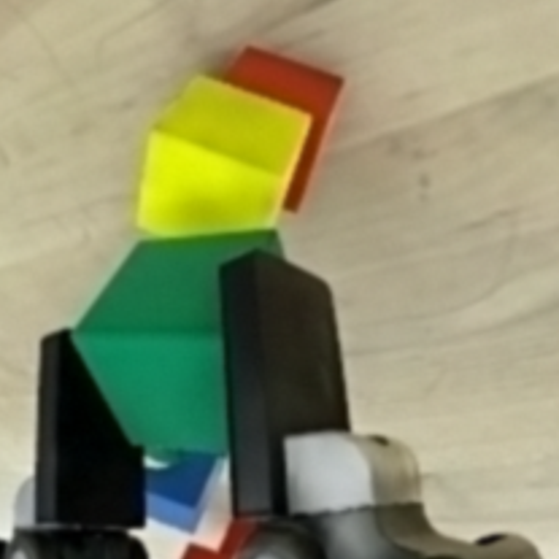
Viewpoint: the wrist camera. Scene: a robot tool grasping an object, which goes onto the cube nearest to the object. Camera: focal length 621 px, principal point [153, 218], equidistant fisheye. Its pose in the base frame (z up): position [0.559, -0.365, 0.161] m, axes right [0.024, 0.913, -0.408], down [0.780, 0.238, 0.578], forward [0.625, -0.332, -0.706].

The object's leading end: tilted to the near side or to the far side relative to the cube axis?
far side
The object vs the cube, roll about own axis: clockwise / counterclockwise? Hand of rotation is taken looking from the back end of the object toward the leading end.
counterclockwise
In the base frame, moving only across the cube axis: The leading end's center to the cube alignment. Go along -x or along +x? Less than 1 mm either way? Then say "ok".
-x
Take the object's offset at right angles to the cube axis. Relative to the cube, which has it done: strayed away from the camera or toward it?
away
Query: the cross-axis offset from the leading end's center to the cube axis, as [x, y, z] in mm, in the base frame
[-6.0, -11.9, 0.0]
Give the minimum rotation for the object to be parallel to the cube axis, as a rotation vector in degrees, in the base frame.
[1, 4, 0]
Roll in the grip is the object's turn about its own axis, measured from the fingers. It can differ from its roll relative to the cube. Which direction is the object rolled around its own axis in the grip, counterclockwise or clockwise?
clockwise
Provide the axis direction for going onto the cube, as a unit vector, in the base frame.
[0.00, 0.00, -1.00]
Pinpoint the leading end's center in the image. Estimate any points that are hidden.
[226, 292]
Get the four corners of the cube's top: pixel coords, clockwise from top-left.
[148, 127], [284, 179], [250, 275], [133, 226]
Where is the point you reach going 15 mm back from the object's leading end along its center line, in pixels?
[200, 343]
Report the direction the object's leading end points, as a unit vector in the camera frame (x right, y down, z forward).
[0.39, -0.53, 0.75]
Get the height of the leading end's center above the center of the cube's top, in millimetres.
17.8
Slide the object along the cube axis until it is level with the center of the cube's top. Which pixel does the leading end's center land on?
[252, 239]
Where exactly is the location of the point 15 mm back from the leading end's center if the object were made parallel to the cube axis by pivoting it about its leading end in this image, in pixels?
[199, 346]
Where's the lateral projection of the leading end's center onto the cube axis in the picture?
[170, 255]
